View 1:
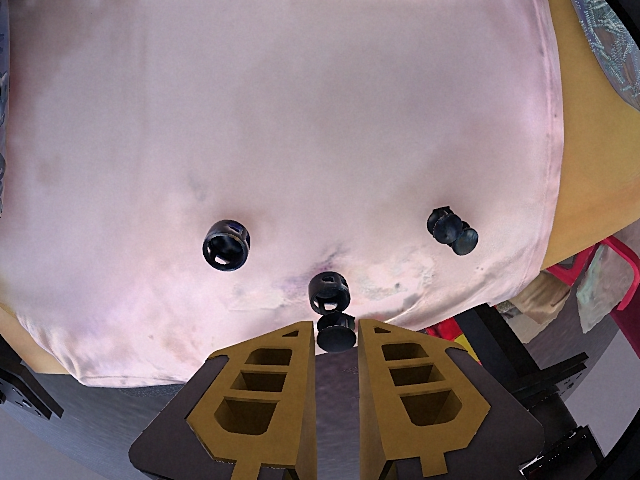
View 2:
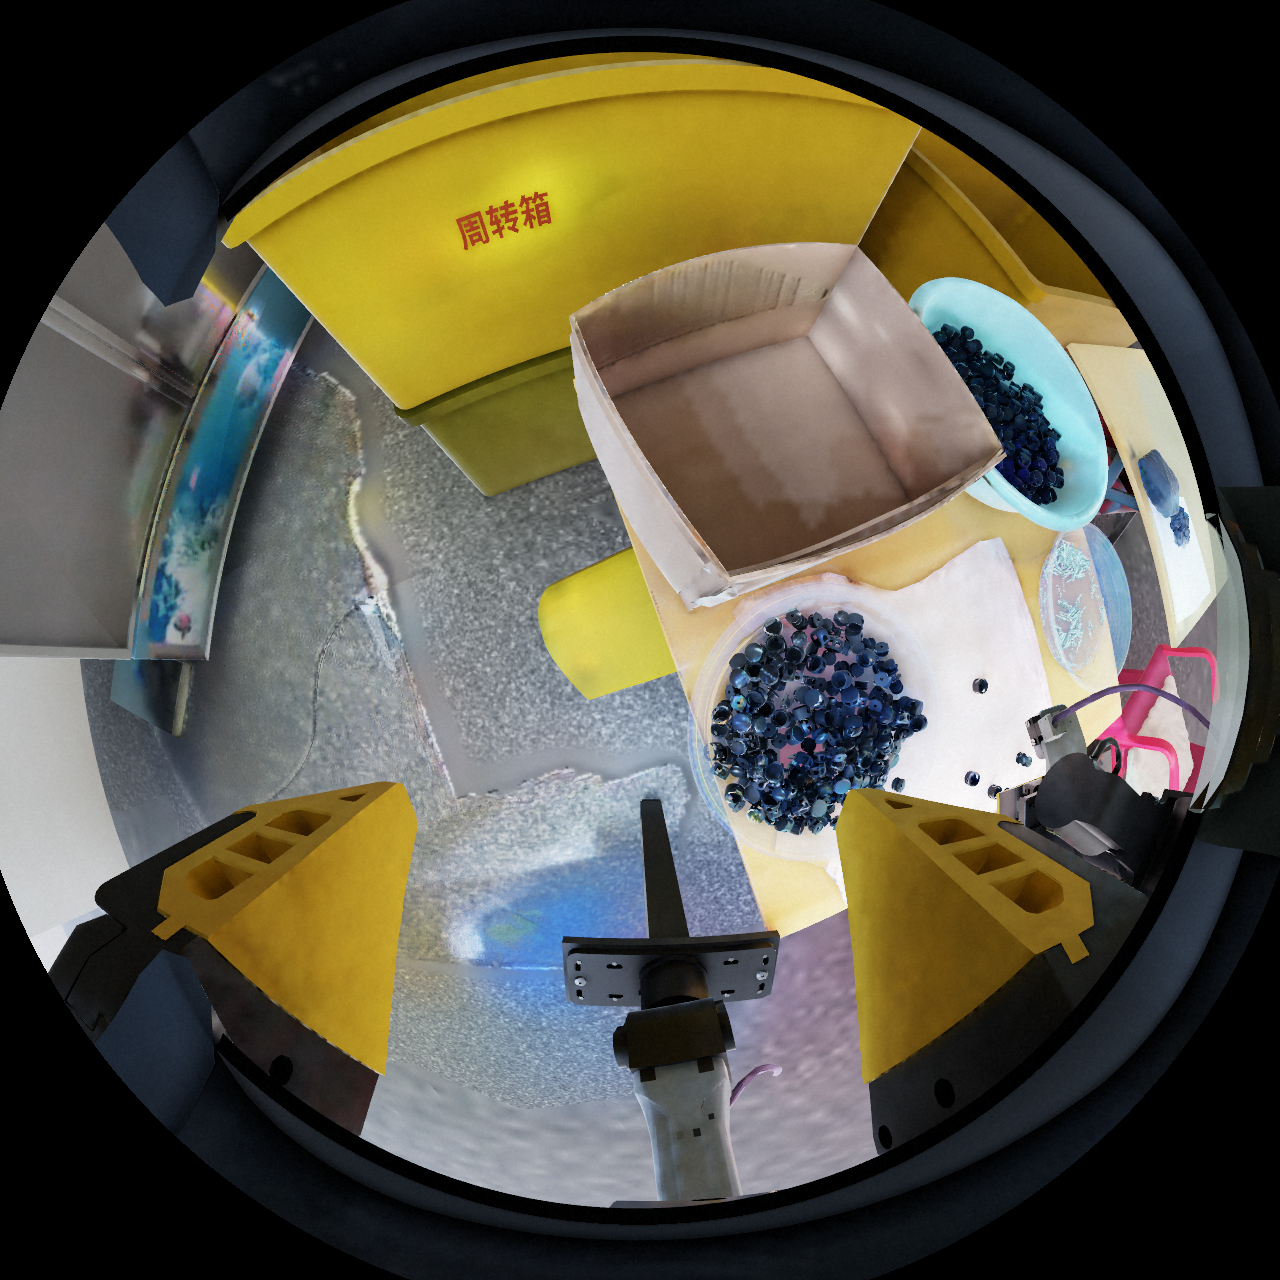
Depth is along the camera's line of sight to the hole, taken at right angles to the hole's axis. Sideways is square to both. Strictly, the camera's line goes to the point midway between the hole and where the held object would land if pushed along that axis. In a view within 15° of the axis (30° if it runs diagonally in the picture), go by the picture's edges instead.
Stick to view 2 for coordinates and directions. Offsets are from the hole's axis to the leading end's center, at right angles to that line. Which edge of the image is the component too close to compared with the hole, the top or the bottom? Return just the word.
top

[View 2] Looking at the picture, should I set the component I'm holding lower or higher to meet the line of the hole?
lower

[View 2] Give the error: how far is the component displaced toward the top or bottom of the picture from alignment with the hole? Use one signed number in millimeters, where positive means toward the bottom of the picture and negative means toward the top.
-2.7 mm

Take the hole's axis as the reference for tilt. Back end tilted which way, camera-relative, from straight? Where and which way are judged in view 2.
Toward the camera.

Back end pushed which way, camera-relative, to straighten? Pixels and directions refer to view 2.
Away from the camera.

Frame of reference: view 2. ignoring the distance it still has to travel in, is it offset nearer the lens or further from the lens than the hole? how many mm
nearer the lens, 1.9 mm

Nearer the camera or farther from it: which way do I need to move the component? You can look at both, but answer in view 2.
Farther from it.
